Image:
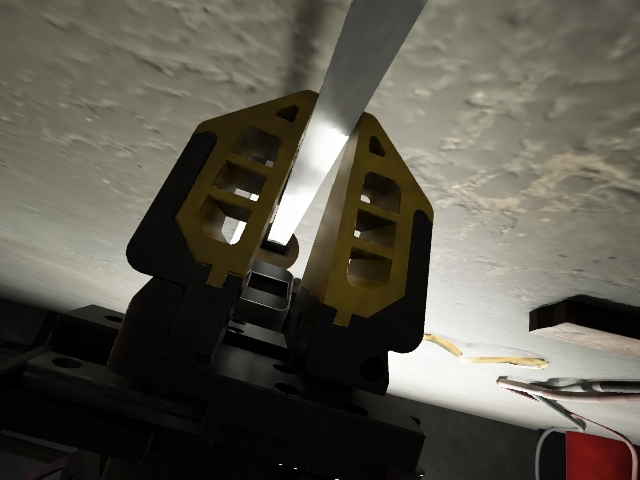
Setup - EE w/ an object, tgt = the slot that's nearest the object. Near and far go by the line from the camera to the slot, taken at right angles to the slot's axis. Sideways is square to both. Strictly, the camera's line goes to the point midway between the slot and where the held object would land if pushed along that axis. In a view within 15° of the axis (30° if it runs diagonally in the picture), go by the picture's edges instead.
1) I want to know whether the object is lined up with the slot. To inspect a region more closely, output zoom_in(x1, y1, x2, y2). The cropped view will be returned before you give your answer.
zoom_in(220, 180, 320, 280)
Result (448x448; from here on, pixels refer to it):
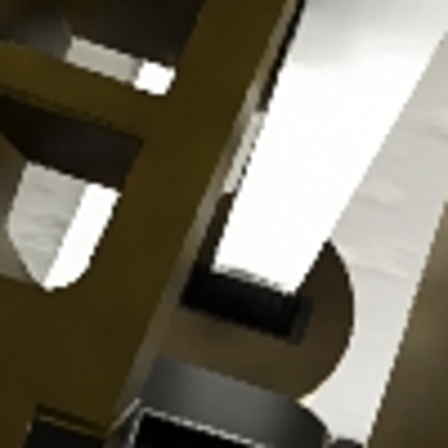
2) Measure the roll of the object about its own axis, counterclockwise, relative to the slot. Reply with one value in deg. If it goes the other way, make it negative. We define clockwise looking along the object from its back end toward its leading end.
1
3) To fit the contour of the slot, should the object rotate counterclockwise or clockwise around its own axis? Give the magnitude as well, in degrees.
Clockwise, 1°
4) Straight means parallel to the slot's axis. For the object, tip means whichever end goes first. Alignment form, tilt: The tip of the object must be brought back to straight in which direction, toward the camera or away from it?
The tip must be brought back 6° toward the camera.
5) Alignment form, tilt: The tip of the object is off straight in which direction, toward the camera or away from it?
The tip is off straight by 6° away from the camera.
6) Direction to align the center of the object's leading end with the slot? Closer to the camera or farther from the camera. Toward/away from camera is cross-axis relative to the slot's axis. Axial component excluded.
Closer
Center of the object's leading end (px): (253,277)
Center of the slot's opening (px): (240,301)
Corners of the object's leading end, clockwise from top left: (213,259), (297,284), (294,294), (210,270)
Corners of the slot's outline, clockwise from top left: (190,263), (301,299), (290,338), (177,303)
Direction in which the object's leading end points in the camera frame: [-0.21, 0.23, 0.95]
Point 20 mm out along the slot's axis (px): (258,262)
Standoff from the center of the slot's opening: 9 mm
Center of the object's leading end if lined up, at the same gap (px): (248,285)
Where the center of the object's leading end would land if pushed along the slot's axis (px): (246,293)
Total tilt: 6°
